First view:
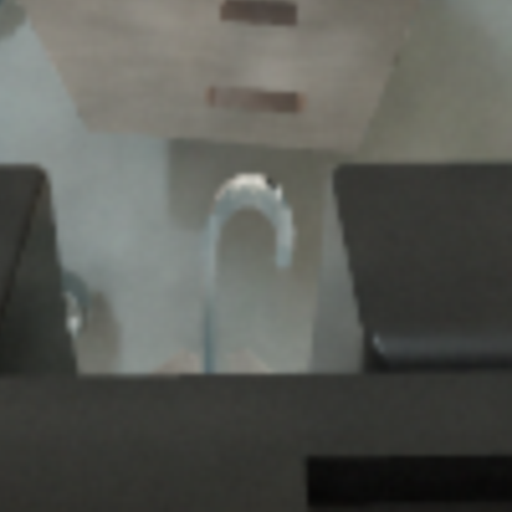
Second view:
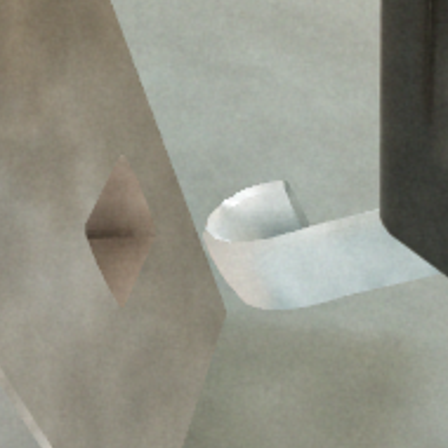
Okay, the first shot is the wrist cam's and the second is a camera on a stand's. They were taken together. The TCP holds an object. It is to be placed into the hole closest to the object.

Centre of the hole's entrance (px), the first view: (255, 100)
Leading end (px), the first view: (249, 183)
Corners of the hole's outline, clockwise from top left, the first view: (202, 85), (309, 93), (304, 114), (205, 106)
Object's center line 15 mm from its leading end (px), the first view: (250, 298)
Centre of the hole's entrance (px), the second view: (122, 230)
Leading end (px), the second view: (219, 258)
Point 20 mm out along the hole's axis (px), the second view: (288, 225)
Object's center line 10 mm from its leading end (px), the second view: (298, 239)
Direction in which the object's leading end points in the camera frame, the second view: [-0.95, 0.19, 0.25]
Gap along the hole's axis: 10.6 mm
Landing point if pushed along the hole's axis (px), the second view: (135, 260)
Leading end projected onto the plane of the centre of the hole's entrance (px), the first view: (254, 107)
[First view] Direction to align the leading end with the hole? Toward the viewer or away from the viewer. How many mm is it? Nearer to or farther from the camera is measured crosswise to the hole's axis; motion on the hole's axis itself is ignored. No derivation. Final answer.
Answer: 4.6 mm toward
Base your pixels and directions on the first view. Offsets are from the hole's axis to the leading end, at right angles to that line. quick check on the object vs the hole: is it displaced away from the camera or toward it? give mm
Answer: away from the camera, 4.6 mm
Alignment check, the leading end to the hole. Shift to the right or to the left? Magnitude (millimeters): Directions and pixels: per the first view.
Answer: 0.0 mm
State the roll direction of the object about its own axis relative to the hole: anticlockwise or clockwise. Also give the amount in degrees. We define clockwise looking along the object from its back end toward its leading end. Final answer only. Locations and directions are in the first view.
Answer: 1° clockwise
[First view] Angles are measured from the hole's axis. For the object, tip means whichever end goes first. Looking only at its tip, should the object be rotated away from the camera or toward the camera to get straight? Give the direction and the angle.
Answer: Toward the camera, 10°
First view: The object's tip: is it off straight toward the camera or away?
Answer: Away, by 10°.
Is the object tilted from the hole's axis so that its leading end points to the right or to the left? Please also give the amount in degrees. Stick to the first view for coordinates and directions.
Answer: 5° left
